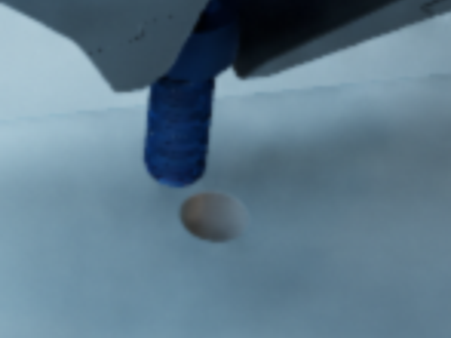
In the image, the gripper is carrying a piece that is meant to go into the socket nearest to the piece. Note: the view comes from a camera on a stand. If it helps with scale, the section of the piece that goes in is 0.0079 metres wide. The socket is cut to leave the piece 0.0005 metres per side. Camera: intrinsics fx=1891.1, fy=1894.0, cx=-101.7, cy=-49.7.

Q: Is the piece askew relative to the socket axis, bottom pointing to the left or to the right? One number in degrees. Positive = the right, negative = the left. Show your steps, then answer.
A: Bottom at (174, 164)
20 mm back along its center line: (185, 47)
If it were straight, that would be at (188, 46)
The difference has a component of 2.4 px to the left
At about 8.38 px/mm, that's 2.4 / 8.38 = 0.3 mm
Its upper end leans asin(0.3 / 20) = 1° that way, so its bottom points to the right
Answer: 1
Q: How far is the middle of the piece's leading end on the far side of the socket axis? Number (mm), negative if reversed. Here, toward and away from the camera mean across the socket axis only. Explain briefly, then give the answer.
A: Bottom at (174, 164), socket at (214, 215)
Gap along the axis ≈ 14.4 mm
Pushed straight in, it lands at (165, 242)
Its miss has a component of 33.2 px nearer to the camera
Scale that way ≈ 5.49 px/mm
Offset = 33.2 / 5.49 = 6.0 mm
Answer: -6.0
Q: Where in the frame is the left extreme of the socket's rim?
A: (180, 210)
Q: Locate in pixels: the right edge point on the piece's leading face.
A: (206, 168)
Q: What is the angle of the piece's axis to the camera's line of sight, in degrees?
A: 45 deg
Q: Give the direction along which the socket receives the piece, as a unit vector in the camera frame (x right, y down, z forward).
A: [0.01, 0.78, 0.63]
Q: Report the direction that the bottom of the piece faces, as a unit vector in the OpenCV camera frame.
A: [0.03, 0.77, 0.63]
